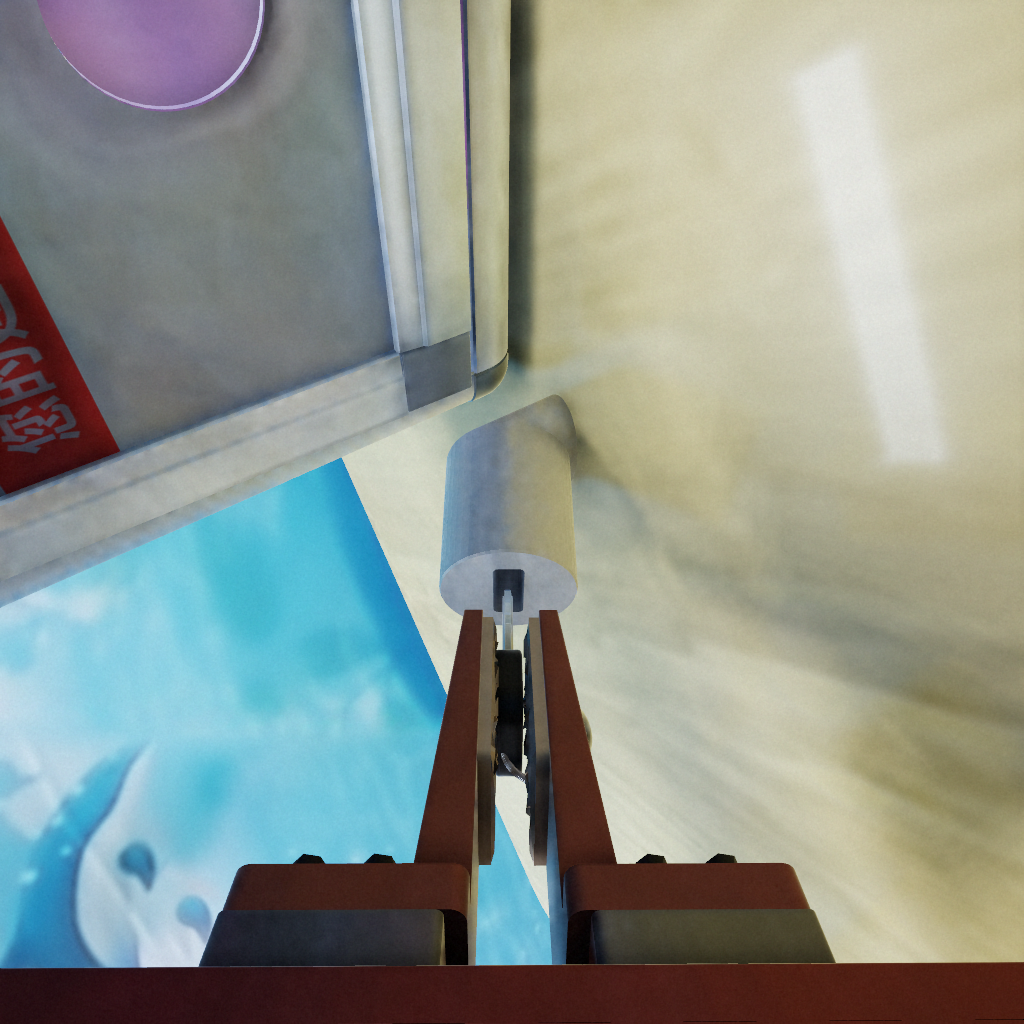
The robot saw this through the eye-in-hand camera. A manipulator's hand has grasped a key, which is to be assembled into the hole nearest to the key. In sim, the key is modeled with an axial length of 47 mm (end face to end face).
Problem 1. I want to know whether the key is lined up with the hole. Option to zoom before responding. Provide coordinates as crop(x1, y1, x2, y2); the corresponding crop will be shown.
crop(340, 480, 700, 840)
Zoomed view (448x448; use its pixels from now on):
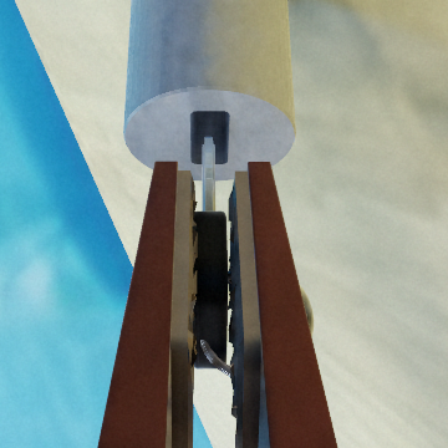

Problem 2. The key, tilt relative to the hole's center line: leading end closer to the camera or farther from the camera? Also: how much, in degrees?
19° farther

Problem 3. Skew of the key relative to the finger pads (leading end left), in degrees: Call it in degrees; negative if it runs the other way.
0

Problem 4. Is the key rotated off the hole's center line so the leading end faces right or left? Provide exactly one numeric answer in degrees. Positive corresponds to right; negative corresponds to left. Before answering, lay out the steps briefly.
Leading end at (208, 138)
30 mm back along its center line: (209, 263)
If it were straight, that would be at (208, 299)
The difference has a component of 0.7 px right
At about 6.45 px/mm, that's 0.7 / 6.45 = 0.1 mm
Its rear end leans asin(0.1 / 30) = 0° that way
Answer: 0

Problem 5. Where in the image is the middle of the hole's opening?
(209, 138)

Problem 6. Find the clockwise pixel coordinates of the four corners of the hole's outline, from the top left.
(190, 111), (229, 111), (227, 164), (190, 164)

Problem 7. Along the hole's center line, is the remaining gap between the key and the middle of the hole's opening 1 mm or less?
Yes

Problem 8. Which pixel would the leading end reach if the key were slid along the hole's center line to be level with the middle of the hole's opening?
(208, 136)

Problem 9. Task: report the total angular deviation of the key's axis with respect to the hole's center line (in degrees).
19
